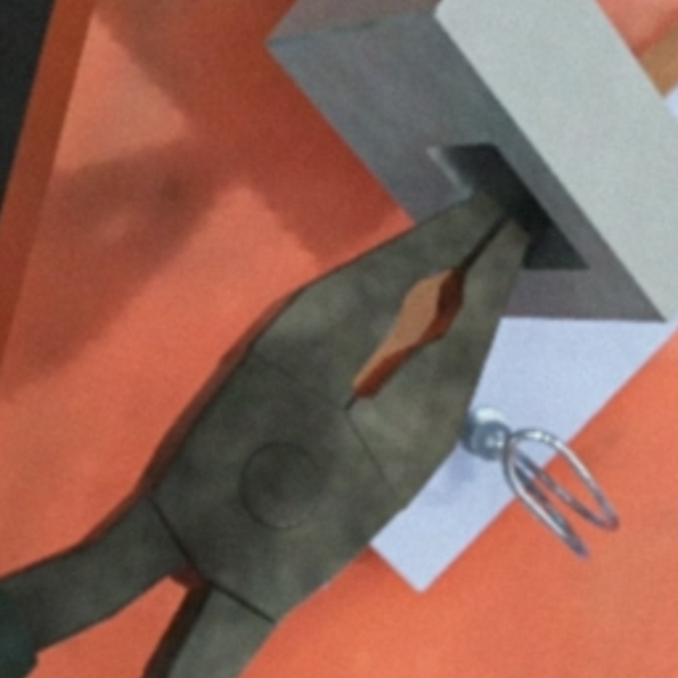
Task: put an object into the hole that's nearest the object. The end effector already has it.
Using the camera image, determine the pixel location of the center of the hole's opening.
(508, 209)

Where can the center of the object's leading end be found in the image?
(500, 216)

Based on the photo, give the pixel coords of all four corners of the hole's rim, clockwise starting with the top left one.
(424, 148), (492, 142), (592, 270), (522, 270)

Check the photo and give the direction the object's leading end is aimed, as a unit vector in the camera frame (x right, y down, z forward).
[0.57, -0.62, 0.54]

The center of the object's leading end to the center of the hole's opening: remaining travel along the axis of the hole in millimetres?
1 mm

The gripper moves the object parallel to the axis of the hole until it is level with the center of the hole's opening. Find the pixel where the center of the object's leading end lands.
(506, 207)

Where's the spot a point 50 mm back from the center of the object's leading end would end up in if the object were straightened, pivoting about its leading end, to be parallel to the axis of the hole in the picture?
(273, 573)

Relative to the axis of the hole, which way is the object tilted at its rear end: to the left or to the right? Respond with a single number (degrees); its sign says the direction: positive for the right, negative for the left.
-8

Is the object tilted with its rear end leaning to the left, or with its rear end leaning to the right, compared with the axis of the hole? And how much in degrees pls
left, 8°

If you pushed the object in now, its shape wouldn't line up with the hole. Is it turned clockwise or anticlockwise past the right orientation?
It's turned anticlockwise past it.

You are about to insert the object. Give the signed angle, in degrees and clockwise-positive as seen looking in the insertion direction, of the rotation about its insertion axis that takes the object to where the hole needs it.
+19°

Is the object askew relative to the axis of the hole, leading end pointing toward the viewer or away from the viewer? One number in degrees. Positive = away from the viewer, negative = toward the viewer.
1
